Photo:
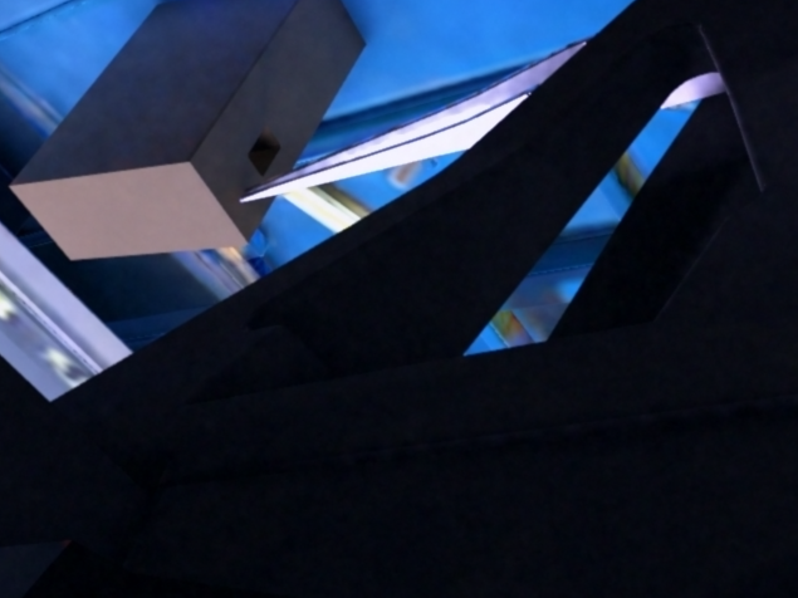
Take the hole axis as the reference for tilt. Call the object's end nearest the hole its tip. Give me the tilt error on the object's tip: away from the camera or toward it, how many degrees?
Away from the camera, 3°

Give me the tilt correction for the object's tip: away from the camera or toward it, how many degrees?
Toward the camera, 3°

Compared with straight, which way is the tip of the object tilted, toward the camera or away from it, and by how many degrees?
Away from the camera, 3°

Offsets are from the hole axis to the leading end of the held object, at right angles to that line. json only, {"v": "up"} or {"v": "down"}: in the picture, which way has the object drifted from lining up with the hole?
{"v": "down"}

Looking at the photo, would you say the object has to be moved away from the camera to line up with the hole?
Yes

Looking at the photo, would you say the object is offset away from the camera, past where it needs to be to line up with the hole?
No

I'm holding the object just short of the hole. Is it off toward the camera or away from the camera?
It's off toward the camera.

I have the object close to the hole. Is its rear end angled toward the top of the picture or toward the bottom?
Top

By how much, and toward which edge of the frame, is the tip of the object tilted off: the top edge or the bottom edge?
9° toward the bottom edge

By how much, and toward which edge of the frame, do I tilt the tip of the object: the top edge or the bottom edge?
9° toward the top edge
